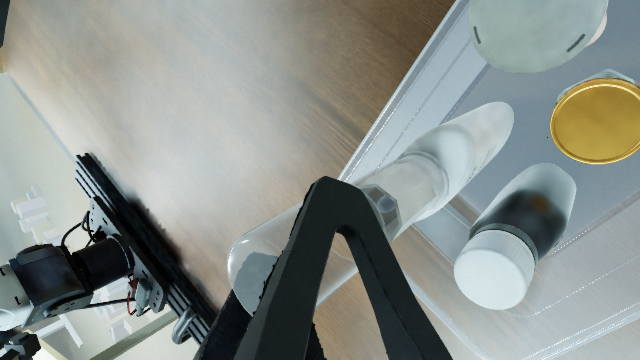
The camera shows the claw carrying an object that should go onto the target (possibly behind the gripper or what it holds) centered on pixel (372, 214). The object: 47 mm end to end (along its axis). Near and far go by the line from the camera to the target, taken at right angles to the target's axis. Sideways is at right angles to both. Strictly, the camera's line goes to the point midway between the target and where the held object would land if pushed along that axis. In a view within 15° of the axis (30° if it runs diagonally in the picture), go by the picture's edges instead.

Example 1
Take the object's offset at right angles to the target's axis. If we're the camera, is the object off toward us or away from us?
away from us

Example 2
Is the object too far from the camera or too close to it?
Too far from the camera, by 2.9 mm.

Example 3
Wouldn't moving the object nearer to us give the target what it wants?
Yes

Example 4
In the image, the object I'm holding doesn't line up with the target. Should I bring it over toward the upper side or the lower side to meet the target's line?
lower
